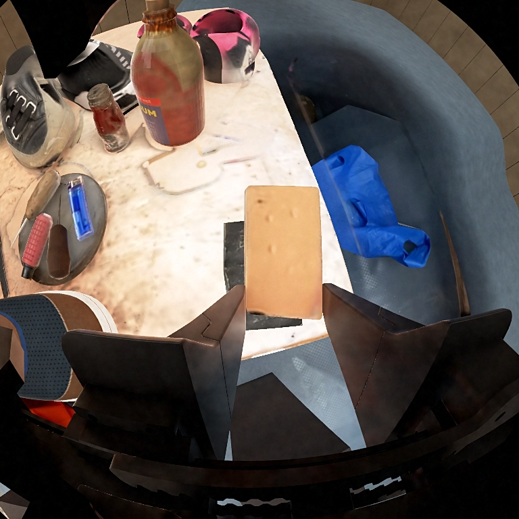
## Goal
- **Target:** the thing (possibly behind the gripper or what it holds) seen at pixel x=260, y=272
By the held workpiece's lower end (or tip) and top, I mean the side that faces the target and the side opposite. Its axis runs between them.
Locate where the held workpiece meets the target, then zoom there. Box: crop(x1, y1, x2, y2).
crop(60, 110, 350, 400)
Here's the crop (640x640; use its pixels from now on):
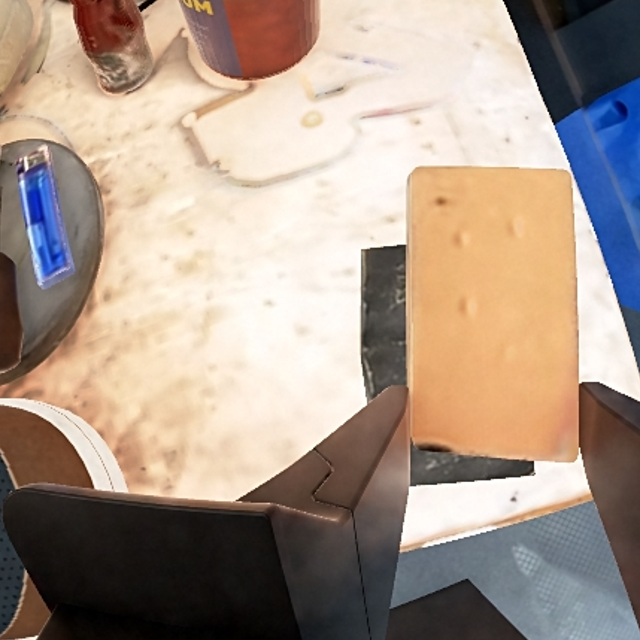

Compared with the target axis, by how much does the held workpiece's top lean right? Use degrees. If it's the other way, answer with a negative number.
-4.3

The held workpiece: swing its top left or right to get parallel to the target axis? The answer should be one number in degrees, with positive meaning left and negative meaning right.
-4.3

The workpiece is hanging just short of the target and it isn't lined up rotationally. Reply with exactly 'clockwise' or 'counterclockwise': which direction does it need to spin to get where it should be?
counterclockwise

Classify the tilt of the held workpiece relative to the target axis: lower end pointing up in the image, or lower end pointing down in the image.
up

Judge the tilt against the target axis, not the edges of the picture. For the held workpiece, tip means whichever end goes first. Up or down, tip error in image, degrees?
Up 9.4°

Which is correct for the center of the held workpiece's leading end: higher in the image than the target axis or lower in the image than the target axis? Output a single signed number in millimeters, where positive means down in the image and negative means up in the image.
10.1

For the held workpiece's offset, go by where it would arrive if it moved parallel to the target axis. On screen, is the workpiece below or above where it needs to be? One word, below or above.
below

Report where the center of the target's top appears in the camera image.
(442, 358)

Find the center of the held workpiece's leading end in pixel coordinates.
(483, 306)

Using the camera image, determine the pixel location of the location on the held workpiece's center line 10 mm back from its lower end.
(490, 300)

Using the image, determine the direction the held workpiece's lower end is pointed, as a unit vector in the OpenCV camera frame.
[-0.07, 0.08, 0.99]

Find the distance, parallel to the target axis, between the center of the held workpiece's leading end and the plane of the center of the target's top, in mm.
Can't tell exactly from nearly end-on: probably 106 to 131 mm. A look from the side would settle it.

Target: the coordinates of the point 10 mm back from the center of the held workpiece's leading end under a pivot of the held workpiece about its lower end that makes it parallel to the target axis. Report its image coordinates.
(494, 293)

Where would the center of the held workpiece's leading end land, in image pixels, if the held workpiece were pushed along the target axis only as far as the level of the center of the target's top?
(424, 381)

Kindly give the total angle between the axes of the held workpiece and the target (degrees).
10.3
